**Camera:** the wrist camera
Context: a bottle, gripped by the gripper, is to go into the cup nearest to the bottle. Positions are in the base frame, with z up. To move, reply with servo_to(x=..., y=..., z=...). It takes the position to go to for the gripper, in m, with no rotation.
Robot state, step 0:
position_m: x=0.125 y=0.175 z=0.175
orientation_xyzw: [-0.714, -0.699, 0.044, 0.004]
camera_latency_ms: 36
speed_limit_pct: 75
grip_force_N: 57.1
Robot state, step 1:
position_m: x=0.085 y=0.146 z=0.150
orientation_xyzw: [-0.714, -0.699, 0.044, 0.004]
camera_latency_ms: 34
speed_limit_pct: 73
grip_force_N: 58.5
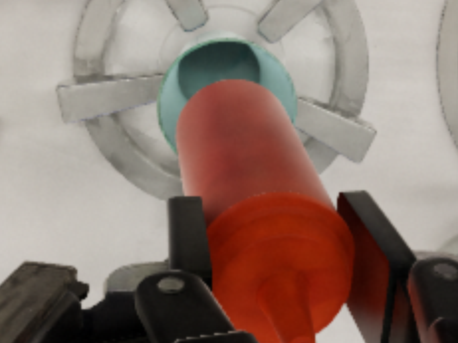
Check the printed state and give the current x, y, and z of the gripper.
x=0.085 y=0.146 z=0.150
